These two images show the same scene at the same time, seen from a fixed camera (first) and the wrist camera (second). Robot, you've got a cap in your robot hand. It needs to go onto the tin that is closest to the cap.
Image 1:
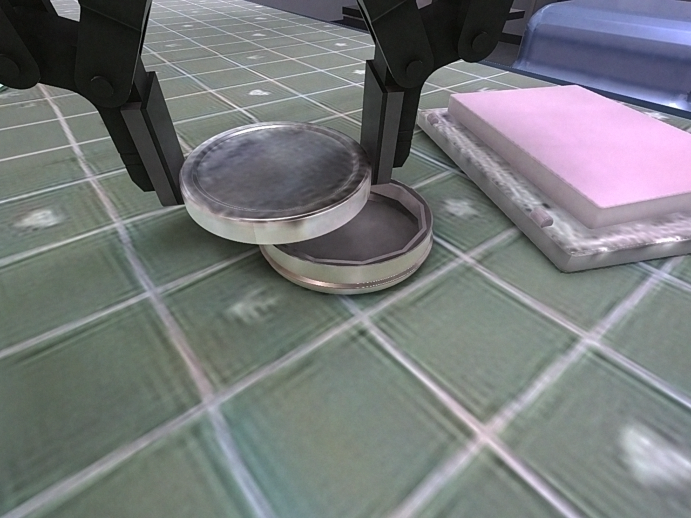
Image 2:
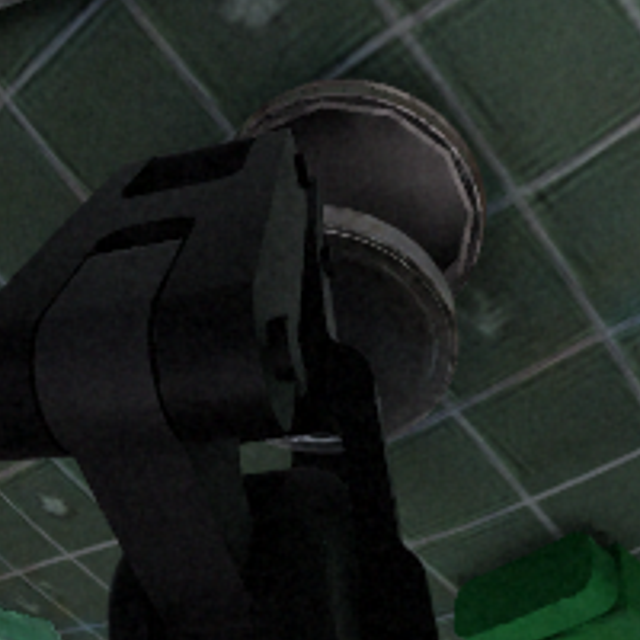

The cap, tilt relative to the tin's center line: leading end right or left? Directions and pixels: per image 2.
left

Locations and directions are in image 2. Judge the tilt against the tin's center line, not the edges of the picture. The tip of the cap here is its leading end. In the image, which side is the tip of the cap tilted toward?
Left

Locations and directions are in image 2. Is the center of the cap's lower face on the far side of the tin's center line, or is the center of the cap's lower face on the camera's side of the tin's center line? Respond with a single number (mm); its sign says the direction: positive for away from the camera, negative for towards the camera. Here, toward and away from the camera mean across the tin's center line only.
25.0

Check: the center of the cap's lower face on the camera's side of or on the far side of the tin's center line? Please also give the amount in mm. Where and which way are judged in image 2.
25.0 mm to the far side
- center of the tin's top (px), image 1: (345, 210)
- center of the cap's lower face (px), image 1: (279, 183)
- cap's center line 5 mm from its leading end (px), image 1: (278, 172)
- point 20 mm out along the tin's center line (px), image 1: (346, 160)
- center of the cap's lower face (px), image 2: (316, 330)
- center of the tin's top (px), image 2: (344, 226)
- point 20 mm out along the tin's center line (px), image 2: (330, 268)
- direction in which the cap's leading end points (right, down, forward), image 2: [0.07, -0.40, 0.91]
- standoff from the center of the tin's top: 7.9 mm
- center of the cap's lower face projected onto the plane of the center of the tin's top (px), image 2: (322, 313)
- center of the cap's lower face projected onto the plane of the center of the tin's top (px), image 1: (281, 202)

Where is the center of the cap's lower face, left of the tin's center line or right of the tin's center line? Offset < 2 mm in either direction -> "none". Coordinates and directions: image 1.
left

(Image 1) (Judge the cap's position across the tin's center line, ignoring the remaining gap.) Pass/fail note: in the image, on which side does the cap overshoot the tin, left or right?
Left
